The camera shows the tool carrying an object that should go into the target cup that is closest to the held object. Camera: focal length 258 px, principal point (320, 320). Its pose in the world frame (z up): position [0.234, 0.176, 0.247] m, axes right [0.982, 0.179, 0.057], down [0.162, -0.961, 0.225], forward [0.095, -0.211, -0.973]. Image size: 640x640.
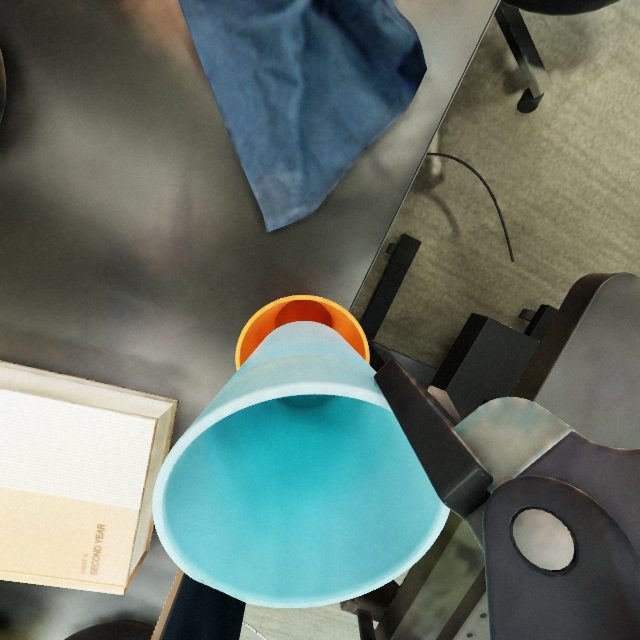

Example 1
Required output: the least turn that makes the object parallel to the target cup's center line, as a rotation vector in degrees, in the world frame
[-4, -2, 0]

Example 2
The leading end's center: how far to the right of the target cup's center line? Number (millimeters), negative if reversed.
0

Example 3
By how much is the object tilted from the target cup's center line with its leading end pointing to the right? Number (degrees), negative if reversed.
-1

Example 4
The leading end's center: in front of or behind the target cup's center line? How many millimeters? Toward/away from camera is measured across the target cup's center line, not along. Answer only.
behind, 1 mm

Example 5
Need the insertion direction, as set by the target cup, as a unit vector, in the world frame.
[0.00, 0.00, -1.00]

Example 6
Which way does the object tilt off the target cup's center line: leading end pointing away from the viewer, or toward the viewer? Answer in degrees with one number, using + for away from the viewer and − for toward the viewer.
-4

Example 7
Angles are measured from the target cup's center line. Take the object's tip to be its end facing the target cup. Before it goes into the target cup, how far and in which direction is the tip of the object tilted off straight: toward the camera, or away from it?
4° toward the camera
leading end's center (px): (304, 366)
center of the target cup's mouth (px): (303, 361)
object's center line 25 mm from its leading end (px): (305, 390)
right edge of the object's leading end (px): (351, 365)
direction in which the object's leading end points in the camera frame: [-0.08, -0.30, 0.95]
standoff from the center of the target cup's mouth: 4 mm
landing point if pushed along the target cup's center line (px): (304, 363)
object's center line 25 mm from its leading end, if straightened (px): (304, 387)
